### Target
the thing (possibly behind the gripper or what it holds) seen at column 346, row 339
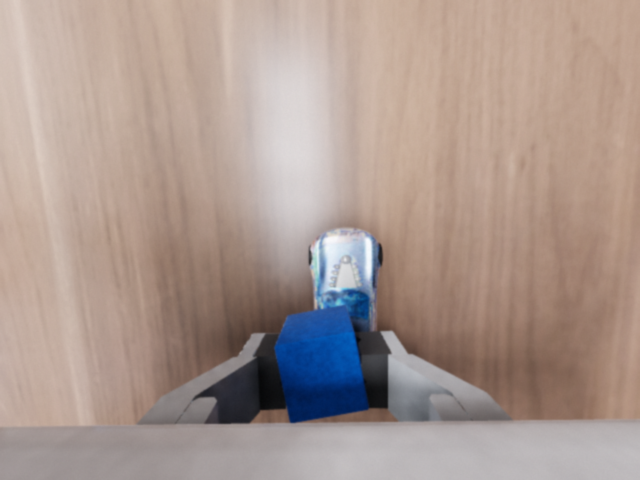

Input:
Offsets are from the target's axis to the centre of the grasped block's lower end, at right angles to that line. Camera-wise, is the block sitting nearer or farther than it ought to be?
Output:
nearer
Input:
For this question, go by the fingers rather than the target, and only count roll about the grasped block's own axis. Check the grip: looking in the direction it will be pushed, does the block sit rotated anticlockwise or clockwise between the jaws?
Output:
It sits rotated anticlockwise between the jaws.
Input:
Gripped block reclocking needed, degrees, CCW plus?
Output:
-10°
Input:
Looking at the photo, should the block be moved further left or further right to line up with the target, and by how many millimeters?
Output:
Further right, 10.4 mm
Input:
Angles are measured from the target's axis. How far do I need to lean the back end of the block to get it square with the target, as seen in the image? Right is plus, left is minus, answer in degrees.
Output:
-3°
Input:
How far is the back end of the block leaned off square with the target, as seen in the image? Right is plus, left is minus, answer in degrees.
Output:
3°
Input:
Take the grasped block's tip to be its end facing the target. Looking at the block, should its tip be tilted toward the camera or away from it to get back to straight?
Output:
toward
